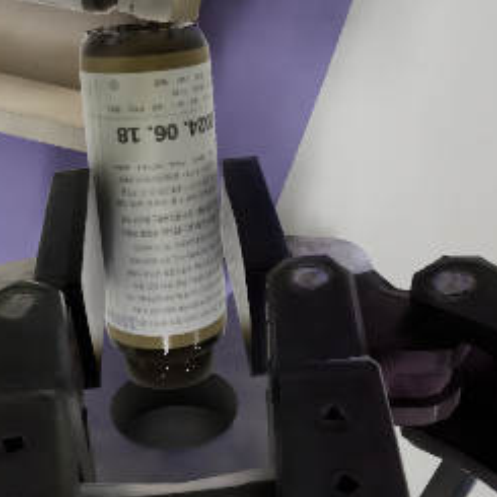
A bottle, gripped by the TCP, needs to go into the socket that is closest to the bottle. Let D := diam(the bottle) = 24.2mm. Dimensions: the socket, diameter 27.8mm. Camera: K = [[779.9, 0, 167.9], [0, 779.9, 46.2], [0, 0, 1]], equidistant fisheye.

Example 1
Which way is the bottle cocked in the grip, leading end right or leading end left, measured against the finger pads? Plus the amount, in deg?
left, 1 degree
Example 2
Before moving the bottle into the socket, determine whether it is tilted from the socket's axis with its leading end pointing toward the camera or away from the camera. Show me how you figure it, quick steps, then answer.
If it were straight, the bottle would be seen about 51° from end-on
It's seen about 60° from end-on
Its back end leans 60 - 51 = 9° away from the camera, so its leading end points toward the camera
Answer: toward
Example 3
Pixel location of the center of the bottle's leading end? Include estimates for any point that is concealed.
[170, 366]
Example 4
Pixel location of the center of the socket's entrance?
[174, 405]
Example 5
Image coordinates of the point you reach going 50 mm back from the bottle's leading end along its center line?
[150, 133]
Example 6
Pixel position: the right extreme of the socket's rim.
[238, 399]
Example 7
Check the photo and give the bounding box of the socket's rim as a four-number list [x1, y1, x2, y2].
[109, 366, 238, 450]
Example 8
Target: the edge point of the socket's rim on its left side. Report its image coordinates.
[109, 410]
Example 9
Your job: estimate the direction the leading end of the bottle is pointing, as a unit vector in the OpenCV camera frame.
[0.08, 0.99, 0.11]
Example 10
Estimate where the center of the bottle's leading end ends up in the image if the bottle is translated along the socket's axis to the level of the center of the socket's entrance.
[174, 411]
